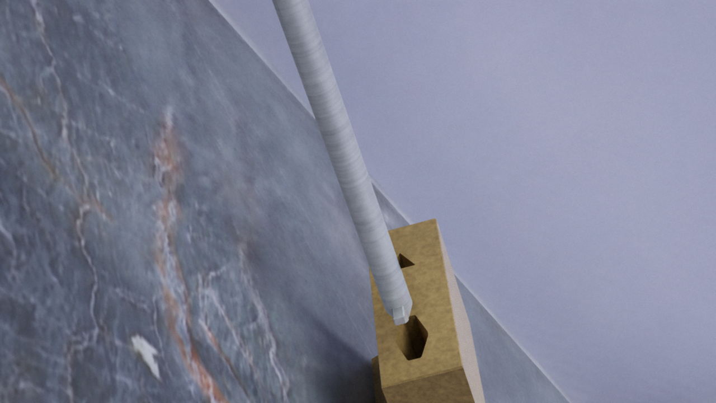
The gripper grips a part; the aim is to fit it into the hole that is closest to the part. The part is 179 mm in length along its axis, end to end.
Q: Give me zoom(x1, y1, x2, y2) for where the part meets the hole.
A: zoom(270, 143, 530, 403)
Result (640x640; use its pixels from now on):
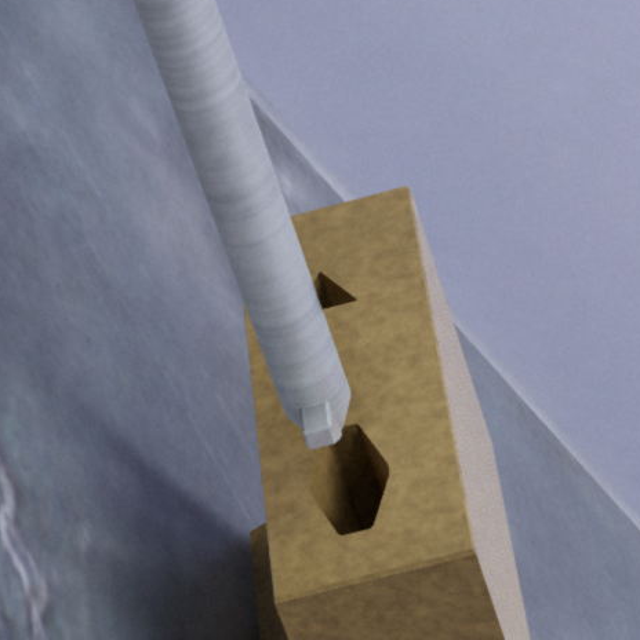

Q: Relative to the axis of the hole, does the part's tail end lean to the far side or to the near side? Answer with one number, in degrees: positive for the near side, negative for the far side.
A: -1

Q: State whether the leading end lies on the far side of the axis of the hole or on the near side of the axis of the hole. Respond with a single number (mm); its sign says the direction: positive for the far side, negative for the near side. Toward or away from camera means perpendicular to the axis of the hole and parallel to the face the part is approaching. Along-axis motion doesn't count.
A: 0.2

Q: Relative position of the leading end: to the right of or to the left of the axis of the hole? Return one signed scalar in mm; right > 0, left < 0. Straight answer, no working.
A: -0.3
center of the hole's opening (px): [348, 478]
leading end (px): [327, 428]
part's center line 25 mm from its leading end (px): [261, 244]
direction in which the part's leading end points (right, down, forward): [0.27, 0.76, 0.58]
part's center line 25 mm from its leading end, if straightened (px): [260, 247]
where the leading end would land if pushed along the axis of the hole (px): [345, 478]
